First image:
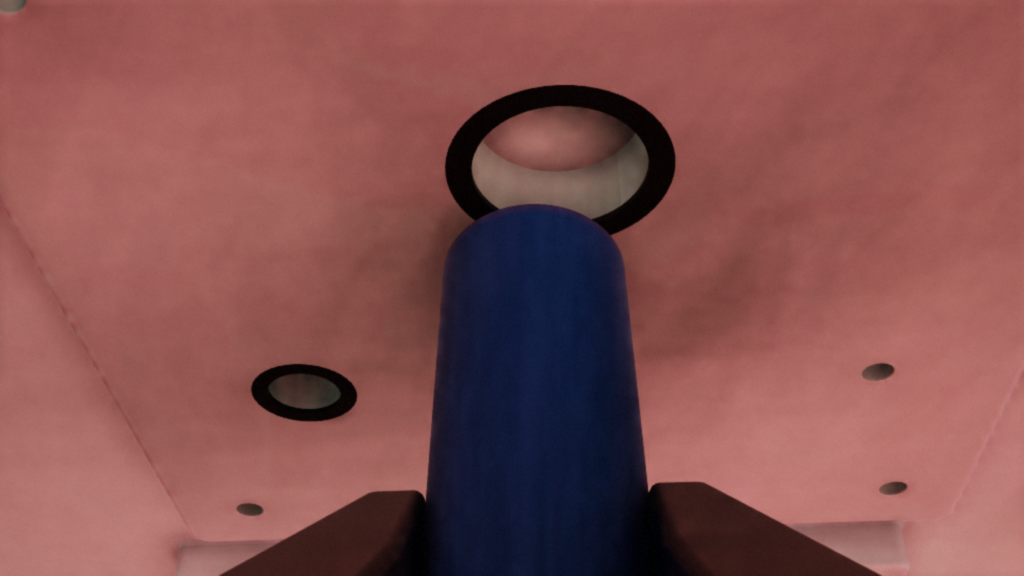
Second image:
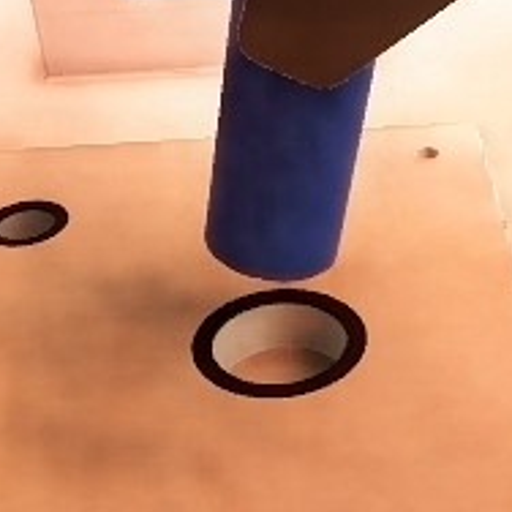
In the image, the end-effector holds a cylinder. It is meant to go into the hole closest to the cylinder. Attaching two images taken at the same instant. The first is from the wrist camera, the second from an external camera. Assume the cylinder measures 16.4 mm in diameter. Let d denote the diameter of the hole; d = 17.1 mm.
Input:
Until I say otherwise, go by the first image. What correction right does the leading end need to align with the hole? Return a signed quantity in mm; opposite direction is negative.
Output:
2.8
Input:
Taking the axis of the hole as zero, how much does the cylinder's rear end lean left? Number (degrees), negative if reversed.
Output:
0.1
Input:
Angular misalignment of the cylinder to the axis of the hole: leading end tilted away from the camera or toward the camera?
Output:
away
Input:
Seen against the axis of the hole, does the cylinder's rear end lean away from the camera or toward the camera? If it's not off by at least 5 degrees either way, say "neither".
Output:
toward
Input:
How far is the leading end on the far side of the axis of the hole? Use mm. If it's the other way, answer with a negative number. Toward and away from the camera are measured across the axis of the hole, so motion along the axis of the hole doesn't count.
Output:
0.1
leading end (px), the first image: (533,274)
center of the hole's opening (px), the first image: (559,171)
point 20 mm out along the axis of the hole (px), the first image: (567,339)
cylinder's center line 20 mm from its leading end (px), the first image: (536,437)
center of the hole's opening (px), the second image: (279,339)
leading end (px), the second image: (271,245)
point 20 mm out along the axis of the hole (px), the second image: (266,205)
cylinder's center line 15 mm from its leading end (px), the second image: (288,136)
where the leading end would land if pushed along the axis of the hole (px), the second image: (278,326)
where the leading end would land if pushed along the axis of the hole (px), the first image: (531,172)
